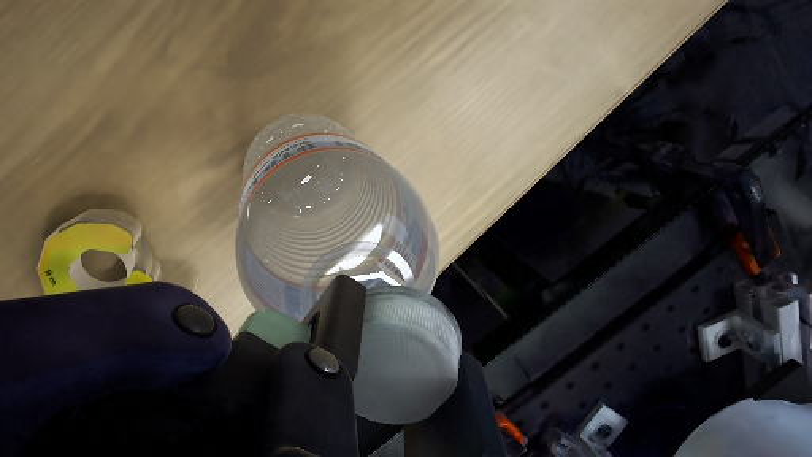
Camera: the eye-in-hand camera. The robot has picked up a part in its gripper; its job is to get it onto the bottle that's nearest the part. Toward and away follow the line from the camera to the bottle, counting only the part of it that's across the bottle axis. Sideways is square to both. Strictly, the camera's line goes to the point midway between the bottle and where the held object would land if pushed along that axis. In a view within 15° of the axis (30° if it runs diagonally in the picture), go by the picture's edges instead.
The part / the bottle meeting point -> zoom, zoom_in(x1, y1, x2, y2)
zoom_in(260, 200, 500, 440)
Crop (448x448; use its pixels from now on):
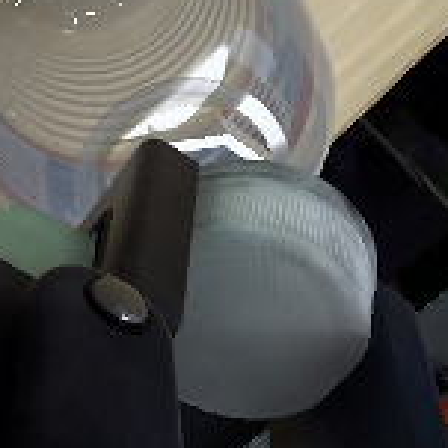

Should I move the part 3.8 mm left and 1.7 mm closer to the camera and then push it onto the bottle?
Not yet. Tilt the part's tail end 22 degrees right, pivoting on its leading end. Then make that move, and push it straight on.
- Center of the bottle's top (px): [201, 218]
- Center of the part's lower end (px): [255, 260]
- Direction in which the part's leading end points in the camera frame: [0.09, -0.45, 0.89]
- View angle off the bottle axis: 28 degrees
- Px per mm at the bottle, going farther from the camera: 6.9
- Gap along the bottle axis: 12.2 mm
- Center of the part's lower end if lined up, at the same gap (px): [220, 262]
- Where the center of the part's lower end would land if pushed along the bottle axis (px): [232, 215]
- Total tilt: 22 degrees
